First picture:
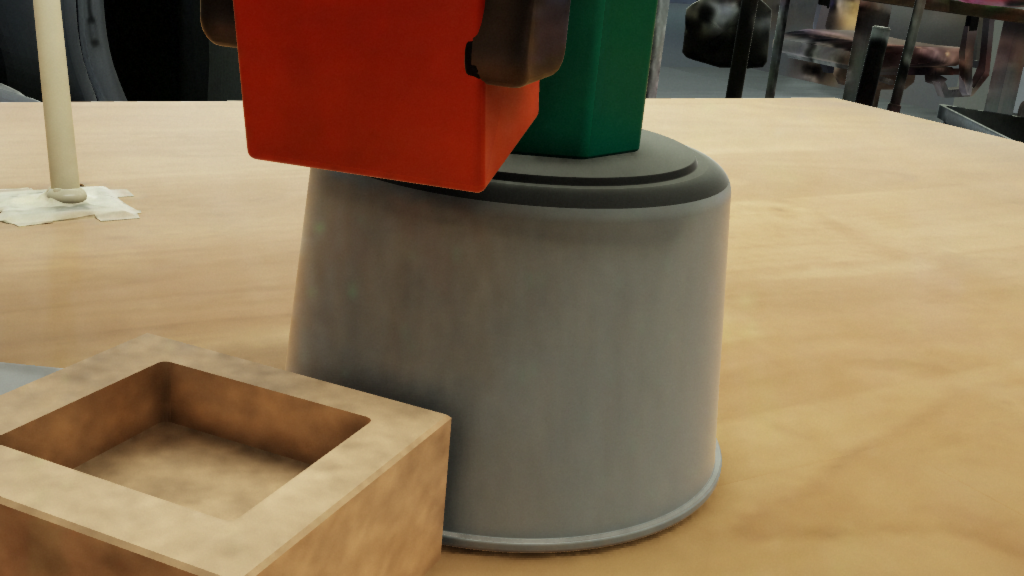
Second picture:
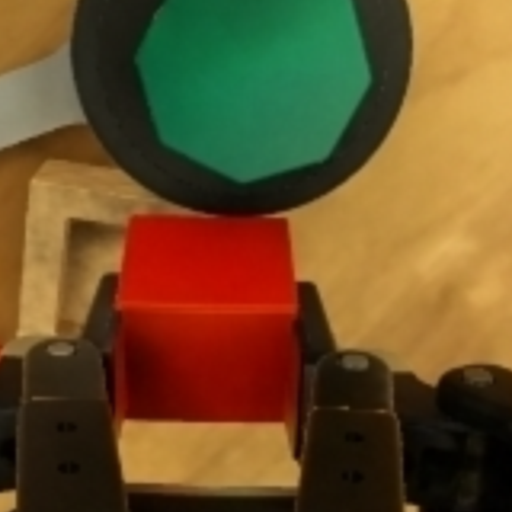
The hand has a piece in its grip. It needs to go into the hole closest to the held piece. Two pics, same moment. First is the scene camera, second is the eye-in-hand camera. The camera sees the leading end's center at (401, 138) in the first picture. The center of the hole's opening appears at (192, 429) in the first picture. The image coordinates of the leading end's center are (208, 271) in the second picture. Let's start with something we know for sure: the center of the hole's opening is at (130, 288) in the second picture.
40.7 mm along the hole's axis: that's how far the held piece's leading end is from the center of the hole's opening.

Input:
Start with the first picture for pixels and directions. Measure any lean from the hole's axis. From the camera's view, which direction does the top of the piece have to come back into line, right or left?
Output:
Right

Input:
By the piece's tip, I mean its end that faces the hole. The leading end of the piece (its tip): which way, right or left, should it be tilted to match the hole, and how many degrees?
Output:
Left, 6°

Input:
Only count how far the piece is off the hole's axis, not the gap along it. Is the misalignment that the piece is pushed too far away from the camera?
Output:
Yes

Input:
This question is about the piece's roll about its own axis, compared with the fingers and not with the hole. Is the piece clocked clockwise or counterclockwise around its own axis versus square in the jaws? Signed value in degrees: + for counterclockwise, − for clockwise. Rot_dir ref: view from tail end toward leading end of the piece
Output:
2

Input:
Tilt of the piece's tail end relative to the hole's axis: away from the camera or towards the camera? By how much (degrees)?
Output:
towards, 11 degrees

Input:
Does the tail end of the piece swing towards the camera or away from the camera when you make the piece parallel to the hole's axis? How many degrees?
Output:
away, 11 degrees

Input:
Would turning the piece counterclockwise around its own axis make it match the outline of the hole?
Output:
no

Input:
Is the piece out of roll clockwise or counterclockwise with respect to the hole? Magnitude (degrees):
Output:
counterclockwise, 8 degrees

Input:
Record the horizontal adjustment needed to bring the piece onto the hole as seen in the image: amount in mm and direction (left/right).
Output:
27.4 mm left

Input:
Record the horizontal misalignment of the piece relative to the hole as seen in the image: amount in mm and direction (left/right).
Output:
27.4 mm right
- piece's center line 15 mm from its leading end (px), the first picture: (398, 34)
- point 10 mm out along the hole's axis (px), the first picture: (192, 363)
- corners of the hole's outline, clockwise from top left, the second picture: (65, 215), (212, 238), (194, 355), (53, 334)
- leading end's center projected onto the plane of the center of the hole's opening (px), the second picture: (209, 215)
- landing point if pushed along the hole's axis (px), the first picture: (385, 402)

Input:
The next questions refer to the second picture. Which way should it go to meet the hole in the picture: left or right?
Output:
Left

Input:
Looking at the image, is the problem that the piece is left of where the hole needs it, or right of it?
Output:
It's right of it.
